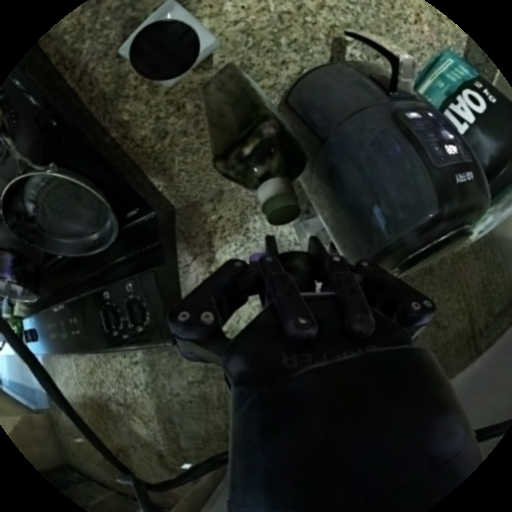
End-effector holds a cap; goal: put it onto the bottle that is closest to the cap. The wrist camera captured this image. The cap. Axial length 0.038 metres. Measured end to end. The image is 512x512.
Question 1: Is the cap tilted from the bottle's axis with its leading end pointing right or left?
right
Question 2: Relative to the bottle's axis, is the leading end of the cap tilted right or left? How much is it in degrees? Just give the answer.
right, 13.8°
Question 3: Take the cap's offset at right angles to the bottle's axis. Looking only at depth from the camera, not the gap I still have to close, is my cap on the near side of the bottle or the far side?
It's on the far side.
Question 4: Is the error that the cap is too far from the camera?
Yes
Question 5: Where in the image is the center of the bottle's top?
(284, 215)
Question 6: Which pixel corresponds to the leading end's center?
(293, 258)
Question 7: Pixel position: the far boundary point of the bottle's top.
(287, 223)
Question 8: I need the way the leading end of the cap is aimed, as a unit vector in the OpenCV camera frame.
[0.00, -0.93, 0.37]
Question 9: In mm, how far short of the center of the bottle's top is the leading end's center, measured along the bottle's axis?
31.5 mm
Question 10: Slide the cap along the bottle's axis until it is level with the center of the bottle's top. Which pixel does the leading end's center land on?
(281, 223)
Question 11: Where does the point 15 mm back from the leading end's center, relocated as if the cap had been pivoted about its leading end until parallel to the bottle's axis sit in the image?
(299, 277)
